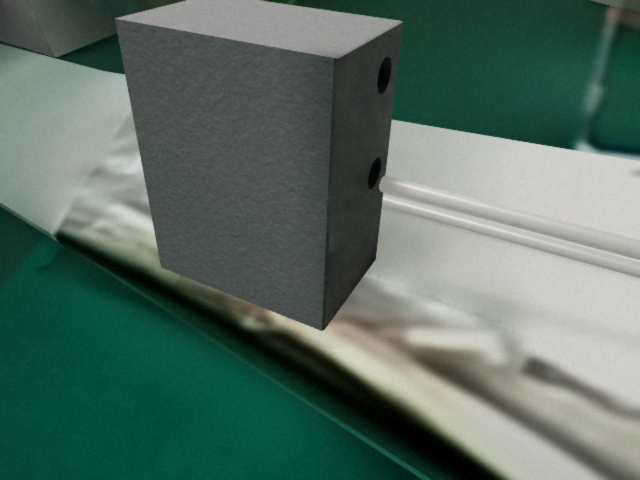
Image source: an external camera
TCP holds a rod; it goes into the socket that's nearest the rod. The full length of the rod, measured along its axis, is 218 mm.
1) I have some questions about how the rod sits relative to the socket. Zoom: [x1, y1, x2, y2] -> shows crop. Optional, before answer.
[340, 100, 480, 240]
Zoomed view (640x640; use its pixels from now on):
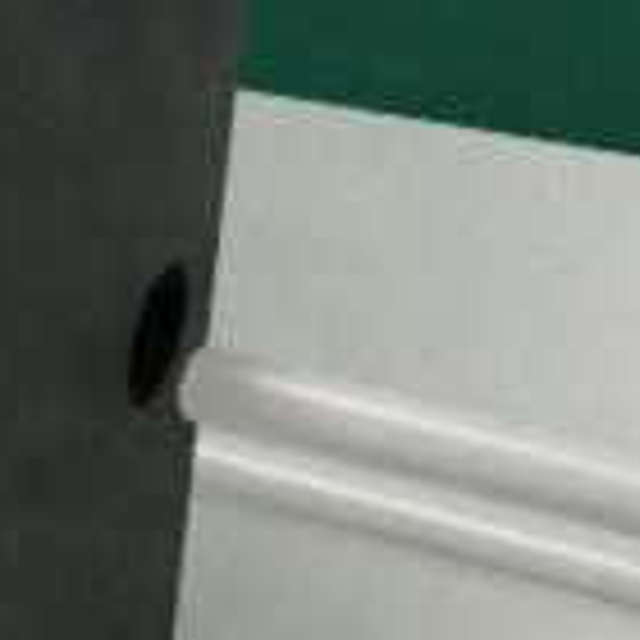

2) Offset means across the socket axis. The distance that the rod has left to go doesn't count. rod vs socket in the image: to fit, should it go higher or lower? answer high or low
high

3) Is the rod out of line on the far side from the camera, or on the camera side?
On the camera side, 2.4 mm.

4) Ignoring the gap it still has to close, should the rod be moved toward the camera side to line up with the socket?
No

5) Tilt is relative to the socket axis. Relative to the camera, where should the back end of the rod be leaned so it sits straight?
Toward the camera

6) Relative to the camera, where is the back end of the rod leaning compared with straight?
Away from the camera

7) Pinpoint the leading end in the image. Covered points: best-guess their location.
[187, 379]

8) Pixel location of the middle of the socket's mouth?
[158, 335]

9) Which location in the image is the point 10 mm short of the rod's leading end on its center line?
[349, 421]

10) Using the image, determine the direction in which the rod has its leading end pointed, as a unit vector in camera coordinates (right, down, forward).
[-0.92, -0.28, 0.28]

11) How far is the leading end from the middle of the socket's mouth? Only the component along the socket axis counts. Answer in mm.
3.2 mm

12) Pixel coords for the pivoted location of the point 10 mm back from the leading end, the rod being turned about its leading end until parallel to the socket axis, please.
[346, 422]

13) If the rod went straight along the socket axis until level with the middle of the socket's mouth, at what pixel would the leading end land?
[137, 366]
